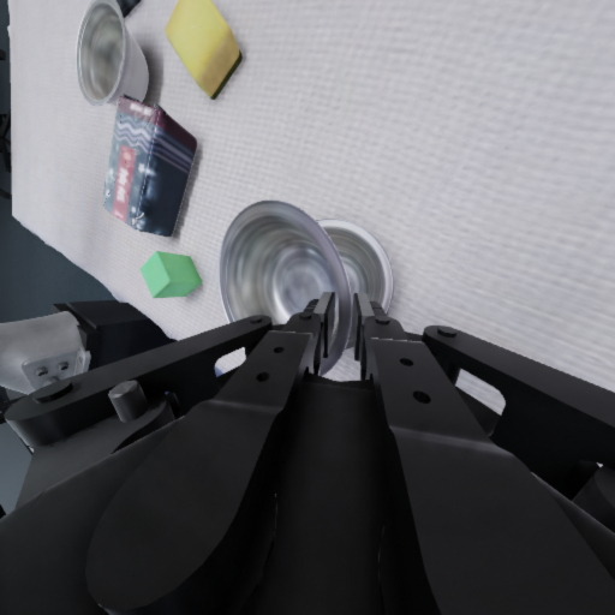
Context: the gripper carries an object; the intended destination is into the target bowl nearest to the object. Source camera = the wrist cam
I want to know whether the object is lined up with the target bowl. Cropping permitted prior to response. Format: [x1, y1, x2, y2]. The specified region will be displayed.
[180, 160, 390, 370]
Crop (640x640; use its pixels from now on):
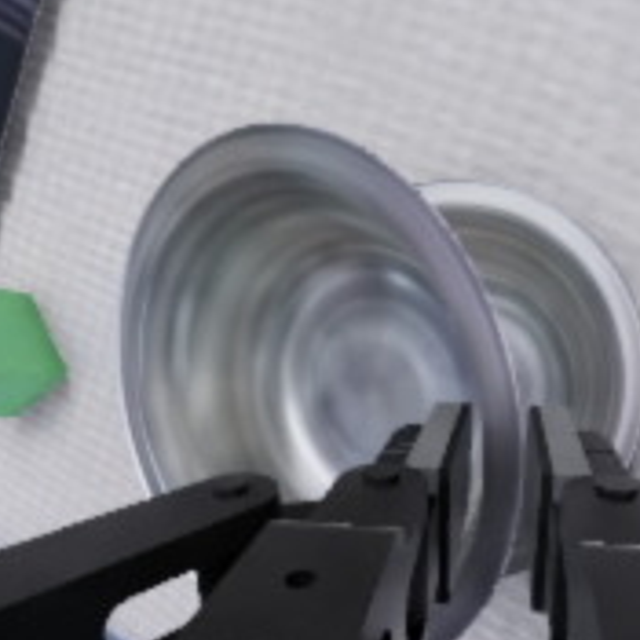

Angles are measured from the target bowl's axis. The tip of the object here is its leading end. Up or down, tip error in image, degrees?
Up 8°

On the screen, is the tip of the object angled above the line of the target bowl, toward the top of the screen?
Yes

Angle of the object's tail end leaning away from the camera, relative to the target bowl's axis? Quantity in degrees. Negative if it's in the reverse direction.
+16

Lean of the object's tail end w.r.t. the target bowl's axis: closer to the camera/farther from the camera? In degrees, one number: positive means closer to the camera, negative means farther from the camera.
-16

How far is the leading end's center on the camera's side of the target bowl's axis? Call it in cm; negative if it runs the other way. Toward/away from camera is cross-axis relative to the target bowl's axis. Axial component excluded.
-1.16

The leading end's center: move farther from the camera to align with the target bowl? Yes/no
no

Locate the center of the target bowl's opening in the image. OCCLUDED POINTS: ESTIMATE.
(431, 389)

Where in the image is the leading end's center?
(377, 398)

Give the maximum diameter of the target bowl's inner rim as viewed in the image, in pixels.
362 px

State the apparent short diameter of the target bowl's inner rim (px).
344 px

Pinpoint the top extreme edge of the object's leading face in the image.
(362, 278)

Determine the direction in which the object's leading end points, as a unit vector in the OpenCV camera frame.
[0.59, -0.24, 0.77]

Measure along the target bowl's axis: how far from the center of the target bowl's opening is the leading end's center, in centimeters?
Can't tell exactly at this size: roughly 1.30 to 3.30 cm. A closer look would help.

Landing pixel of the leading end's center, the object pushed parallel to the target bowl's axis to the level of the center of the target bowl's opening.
(399, 397)
